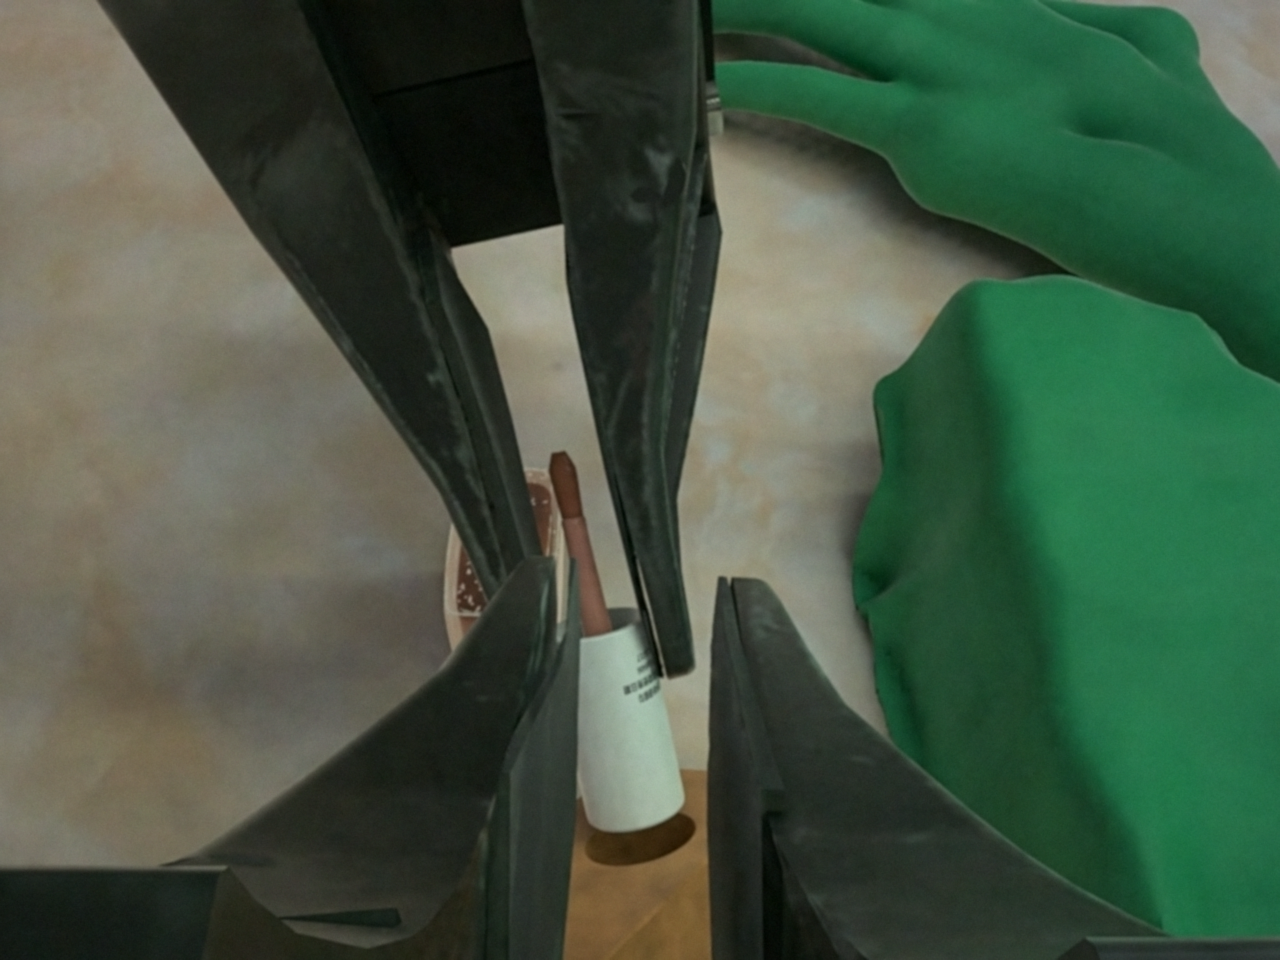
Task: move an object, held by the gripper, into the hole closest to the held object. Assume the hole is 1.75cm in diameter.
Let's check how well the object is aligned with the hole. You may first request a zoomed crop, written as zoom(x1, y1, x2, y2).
zoom(280, 440, 800, 960)
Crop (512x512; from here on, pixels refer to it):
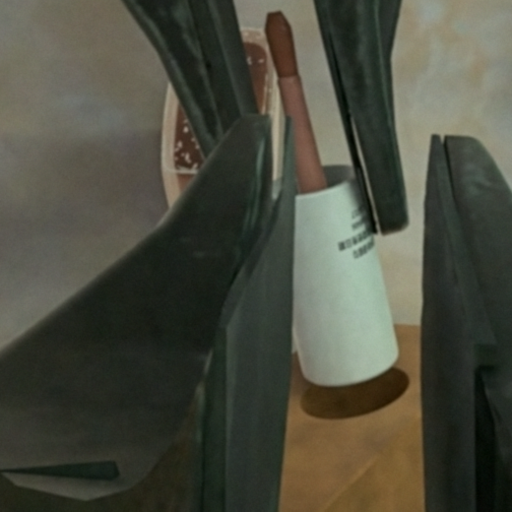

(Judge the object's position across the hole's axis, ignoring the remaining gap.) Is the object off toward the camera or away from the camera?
away from the camera

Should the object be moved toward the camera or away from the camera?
toward the camera

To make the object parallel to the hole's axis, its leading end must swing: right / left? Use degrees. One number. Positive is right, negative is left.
1

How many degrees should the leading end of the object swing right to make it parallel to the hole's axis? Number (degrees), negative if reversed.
1

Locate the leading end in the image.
(351, 365)

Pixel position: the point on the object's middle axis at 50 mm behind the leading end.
(285, 63)

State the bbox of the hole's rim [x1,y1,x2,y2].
[300, 365, 409, 419]

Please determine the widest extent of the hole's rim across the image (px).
112 px

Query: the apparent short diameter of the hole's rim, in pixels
48 px

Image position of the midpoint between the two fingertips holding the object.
(316, 224)

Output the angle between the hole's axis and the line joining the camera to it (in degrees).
65 degrees

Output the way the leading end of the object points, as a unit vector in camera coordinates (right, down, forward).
[0.20, 0.96, 0.19]

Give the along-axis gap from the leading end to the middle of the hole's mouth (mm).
2.2 mm

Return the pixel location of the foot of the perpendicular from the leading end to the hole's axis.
(351, 378)

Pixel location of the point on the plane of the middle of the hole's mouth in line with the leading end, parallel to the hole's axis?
(354, 378)

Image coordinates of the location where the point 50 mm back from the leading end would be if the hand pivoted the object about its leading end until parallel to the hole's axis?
(281, 65)
